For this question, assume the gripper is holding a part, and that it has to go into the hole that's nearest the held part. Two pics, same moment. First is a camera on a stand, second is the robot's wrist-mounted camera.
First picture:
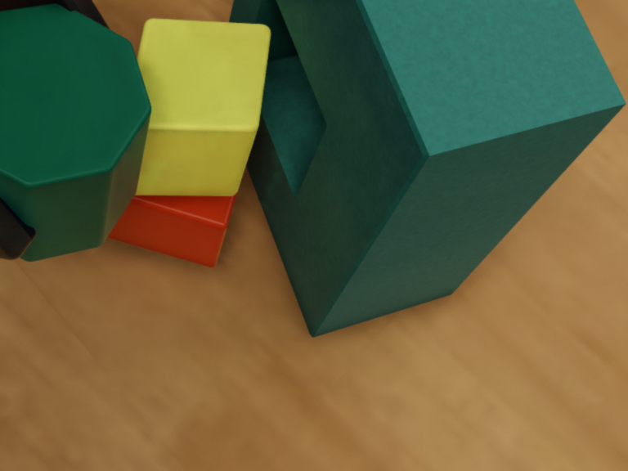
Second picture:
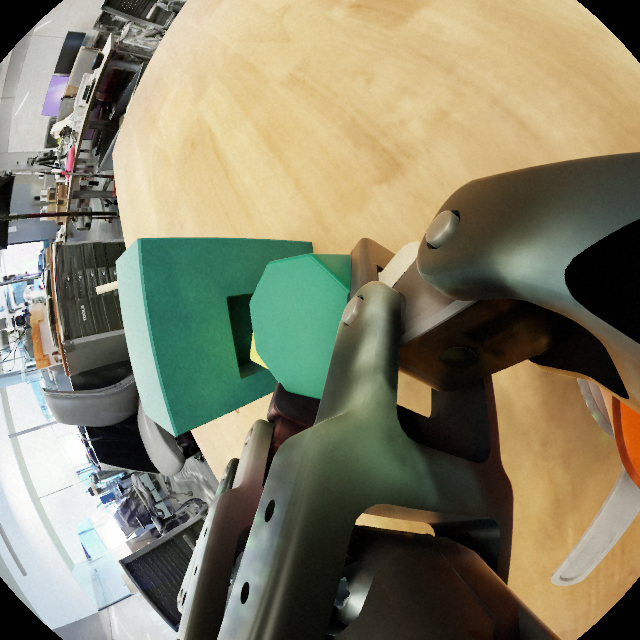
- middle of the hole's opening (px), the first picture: (281, 94)
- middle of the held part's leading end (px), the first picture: (134, 120)
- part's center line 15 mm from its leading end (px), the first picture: (62, 134)
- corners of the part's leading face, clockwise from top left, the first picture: (129, 32), (155, 115), (139, 198), (117, 125)
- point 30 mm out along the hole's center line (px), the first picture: (159, 123)
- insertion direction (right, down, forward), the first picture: [0.92, -0.26, 0.30]
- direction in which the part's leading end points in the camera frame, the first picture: [0.92, -0.21, 0.32]
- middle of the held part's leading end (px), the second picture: (293, 317)
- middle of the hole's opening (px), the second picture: (264, 330)
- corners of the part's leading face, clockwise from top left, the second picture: (247, 298), (323, 287), (328, 332), (255, 357)
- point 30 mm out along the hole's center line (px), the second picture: (311, 329)
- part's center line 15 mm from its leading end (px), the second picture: (327, 317)
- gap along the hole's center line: 39.0 mm
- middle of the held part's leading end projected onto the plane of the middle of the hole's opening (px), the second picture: (230, 322)
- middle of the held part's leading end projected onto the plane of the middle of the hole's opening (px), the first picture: (308, 80)

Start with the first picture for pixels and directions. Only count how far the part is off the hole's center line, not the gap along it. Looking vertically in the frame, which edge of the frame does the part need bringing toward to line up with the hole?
The bottom edge

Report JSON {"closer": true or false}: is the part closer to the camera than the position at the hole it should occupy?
{"closer": true}

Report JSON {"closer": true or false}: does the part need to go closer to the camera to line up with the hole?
{"closer": false}

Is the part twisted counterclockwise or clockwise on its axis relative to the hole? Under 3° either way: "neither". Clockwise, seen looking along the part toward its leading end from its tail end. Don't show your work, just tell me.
neither

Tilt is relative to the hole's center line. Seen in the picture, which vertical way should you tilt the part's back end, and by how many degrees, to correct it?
Down, 3°

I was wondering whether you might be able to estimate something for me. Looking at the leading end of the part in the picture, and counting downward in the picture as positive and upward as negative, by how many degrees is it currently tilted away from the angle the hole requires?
+3°

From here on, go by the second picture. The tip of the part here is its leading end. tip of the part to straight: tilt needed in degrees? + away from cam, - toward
-2°

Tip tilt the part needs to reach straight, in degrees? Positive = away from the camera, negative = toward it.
-2°
